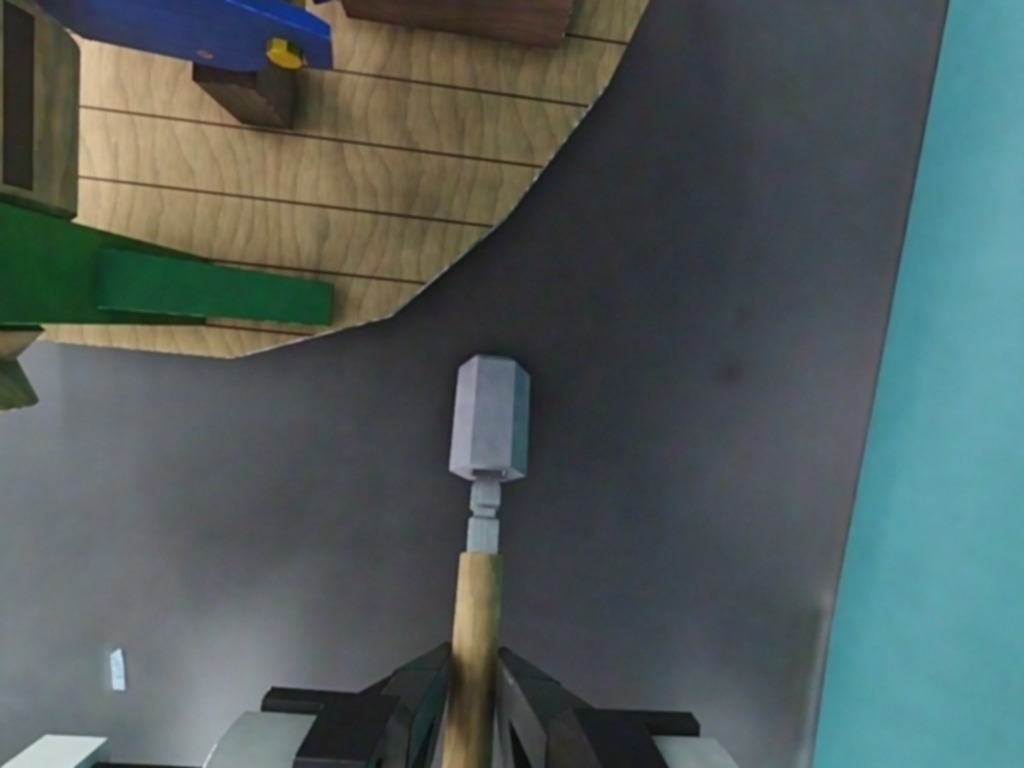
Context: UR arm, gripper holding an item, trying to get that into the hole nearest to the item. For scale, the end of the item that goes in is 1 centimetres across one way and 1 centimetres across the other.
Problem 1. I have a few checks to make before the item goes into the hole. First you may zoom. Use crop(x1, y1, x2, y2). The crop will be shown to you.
crop(380, 450, 540, 610)
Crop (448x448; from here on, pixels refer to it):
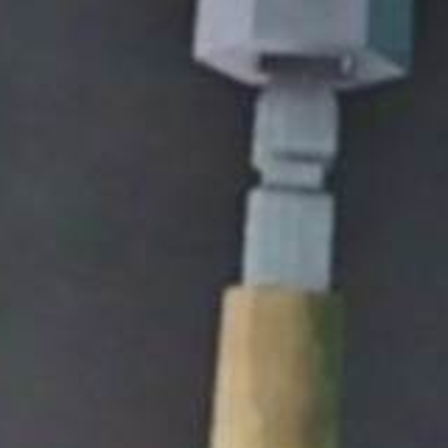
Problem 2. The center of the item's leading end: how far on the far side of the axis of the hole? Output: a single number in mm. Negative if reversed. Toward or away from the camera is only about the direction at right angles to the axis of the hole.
+3
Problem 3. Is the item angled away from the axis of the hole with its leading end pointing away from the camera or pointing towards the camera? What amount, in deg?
3° away
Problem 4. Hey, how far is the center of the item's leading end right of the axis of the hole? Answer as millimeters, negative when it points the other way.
0
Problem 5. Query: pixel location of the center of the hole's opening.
(302, 65)
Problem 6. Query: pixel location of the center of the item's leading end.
(298, 83)
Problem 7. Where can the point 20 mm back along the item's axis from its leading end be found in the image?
(287, 243)
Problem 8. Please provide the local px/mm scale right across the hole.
7.9
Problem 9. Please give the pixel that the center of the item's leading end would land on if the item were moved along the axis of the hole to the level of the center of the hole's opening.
(299, 71)
